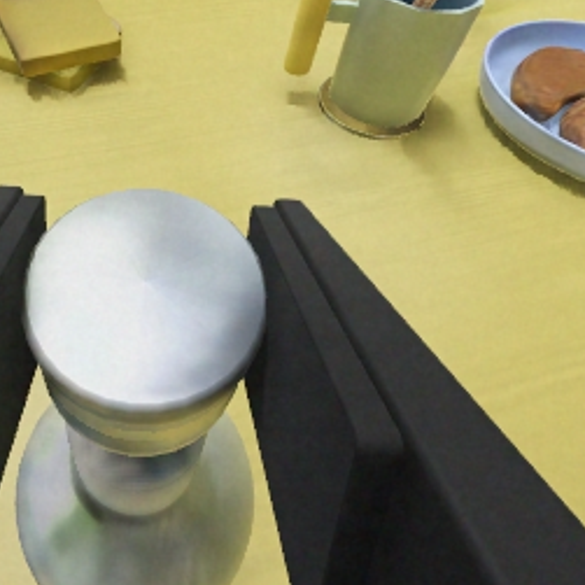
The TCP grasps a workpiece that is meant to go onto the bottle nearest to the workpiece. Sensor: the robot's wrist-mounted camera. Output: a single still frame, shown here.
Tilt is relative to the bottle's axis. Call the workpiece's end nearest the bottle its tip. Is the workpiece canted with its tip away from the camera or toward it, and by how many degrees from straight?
Tip away from the camera, 4°
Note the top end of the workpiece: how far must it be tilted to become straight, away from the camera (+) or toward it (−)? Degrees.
4°
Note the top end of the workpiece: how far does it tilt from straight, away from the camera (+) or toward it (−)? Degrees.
-4°
